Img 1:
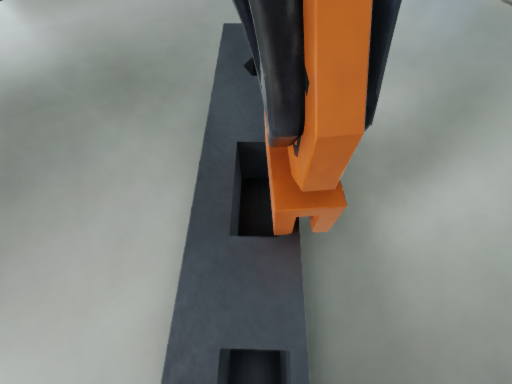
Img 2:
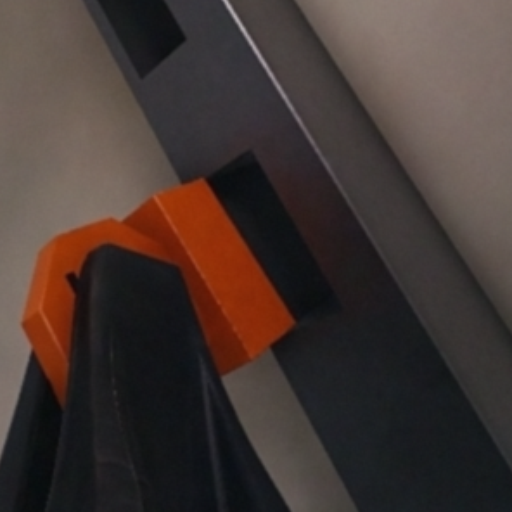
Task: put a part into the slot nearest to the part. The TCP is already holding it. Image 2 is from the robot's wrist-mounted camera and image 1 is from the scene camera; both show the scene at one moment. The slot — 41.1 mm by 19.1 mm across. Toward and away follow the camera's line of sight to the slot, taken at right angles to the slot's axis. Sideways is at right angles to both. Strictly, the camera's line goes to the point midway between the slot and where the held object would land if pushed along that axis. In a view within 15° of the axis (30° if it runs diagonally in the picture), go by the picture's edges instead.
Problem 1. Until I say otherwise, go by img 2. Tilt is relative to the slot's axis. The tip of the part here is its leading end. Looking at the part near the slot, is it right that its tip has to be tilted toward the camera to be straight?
Yes
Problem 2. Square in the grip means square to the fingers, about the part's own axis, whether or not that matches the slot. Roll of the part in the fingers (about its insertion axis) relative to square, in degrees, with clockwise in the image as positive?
-3°
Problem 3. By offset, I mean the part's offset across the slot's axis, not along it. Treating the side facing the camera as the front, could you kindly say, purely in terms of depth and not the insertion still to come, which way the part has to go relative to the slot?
Toward the front
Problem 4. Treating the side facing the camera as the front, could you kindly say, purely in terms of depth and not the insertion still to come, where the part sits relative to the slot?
Behind it
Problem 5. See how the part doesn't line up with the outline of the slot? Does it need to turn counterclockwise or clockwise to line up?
clockwise
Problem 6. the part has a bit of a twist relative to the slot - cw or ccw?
ccw
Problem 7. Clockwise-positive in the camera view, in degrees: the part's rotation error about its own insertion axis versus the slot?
-4°
